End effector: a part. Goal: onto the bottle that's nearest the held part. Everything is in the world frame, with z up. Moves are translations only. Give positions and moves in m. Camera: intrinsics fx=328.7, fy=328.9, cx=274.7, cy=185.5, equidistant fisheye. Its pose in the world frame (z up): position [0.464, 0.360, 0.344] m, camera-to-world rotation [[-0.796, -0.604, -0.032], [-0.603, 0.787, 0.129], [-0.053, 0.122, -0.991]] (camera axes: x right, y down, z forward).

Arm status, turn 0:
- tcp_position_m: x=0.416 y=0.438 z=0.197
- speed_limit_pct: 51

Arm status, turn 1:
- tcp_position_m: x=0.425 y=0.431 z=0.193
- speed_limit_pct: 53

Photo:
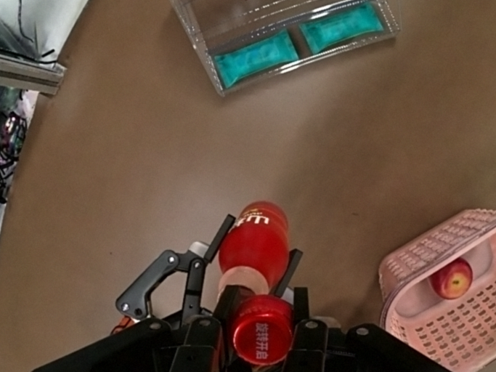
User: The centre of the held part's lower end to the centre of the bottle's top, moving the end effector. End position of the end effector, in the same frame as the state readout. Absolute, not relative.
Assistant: x=0.436 y=0.441 z=0.175
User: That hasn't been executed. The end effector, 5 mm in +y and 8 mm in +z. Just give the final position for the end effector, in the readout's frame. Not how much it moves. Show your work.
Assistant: Now at x=0.425 y=0.431 z=0.193
Move by x=0.000 y=0.005 z=0.008
x: 0.425 + 0.000 = 0.425
y: 0.431 + 0.005 = 0.436
z: 0.193 + 0.008 = 0.201
Final answer: x=0.425 y=0.436 z=0.201
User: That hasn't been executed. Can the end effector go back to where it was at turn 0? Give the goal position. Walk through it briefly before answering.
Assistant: Now at x=0.425 y=0.431 z=0.193
Move by x=-0.009 y=0.007 z=0.004
x: 0.425 - 0.009 = 0.416
y: 0.431 + 0.007 = 0.438
z: 0.193 + 0.004 = 0.197
Final answer: x=0.416 y=0.438 z=0.197
